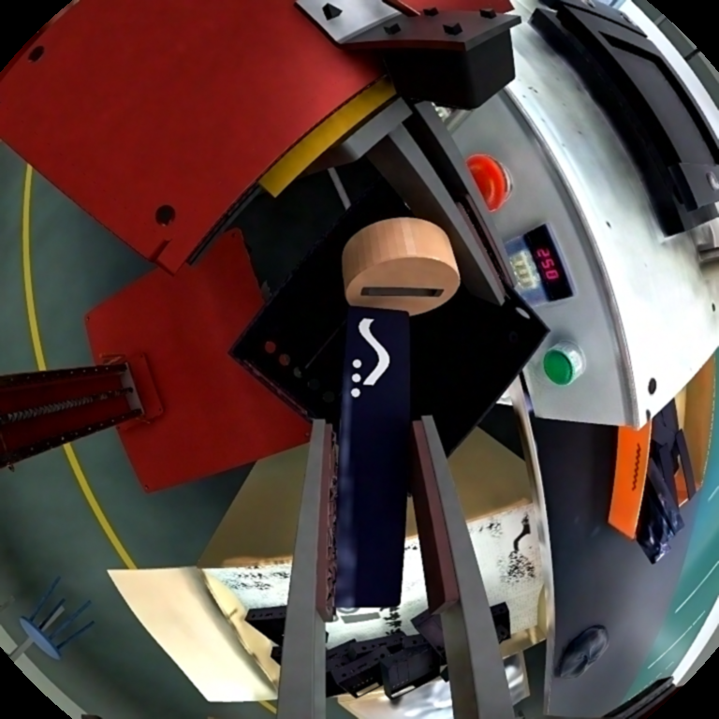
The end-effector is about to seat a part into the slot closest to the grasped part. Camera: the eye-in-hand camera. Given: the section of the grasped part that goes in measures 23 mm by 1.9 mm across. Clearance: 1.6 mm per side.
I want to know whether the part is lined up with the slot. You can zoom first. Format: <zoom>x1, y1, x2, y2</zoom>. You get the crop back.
<zoom>160, 180, 520, 540</zoom>
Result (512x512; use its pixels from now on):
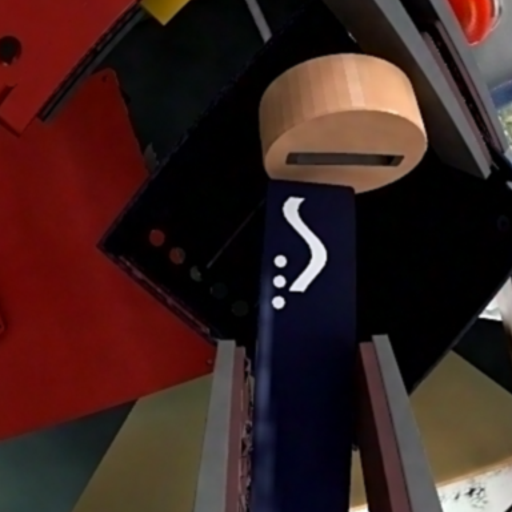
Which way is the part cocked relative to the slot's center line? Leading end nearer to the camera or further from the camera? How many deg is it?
0°
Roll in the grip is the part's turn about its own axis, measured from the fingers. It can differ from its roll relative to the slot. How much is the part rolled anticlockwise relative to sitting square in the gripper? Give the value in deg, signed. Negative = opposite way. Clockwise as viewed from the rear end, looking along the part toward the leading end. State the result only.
-5
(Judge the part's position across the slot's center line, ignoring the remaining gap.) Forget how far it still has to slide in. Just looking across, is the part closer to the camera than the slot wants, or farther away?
farther away
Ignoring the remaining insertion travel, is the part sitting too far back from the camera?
Yes.
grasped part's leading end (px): (311, 183)
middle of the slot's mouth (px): (346, 159)
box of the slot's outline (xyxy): [295, 153, 395, 165]
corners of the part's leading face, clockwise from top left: (267, 177), (355, 185), (353, 188), (266, 180)
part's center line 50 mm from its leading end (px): (305, 381)
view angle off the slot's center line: 60°
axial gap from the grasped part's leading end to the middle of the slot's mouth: 5.0 mm
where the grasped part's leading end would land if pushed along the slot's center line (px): (309, 166)
